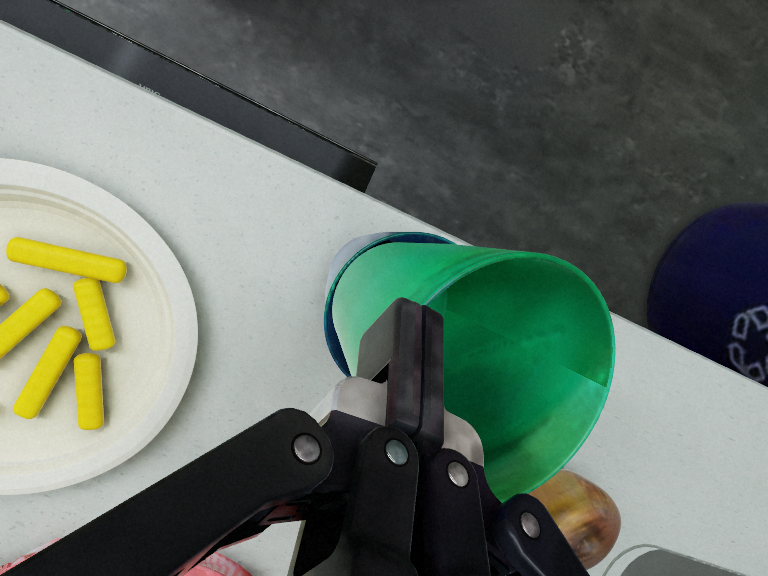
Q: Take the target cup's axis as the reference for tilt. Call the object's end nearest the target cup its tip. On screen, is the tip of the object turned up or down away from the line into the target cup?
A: up
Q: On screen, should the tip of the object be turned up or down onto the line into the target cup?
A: down
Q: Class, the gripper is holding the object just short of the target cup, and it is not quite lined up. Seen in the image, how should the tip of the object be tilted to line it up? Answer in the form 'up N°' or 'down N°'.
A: down 2.2°
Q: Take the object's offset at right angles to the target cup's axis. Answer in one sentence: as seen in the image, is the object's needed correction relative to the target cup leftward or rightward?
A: Its needed correction is rightward.
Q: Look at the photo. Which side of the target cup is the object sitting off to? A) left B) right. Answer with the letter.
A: A
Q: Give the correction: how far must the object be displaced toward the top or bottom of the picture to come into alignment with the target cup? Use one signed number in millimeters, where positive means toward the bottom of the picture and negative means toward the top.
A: +13.7 mm
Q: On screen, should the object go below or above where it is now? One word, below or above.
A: below
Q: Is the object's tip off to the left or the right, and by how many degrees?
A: The left, 9.3°
